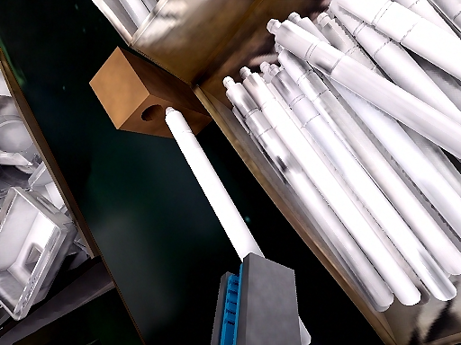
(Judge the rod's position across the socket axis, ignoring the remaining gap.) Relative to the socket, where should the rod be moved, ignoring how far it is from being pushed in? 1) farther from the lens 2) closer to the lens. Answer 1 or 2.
2
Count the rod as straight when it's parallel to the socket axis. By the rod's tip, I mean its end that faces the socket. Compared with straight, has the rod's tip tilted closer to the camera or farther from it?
Farther from the camera.
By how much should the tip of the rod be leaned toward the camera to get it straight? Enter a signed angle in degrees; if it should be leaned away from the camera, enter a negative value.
16°
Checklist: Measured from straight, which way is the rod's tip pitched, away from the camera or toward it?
The tip is pitched 16° away from the camera.
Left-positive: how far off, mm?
-10.6 mm
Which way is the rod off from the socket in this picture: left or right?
right
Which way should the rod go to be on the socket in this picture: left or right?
left
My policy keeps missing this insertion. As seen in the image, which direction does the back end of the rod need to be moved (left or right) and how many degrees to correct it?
Right, 4 degrees
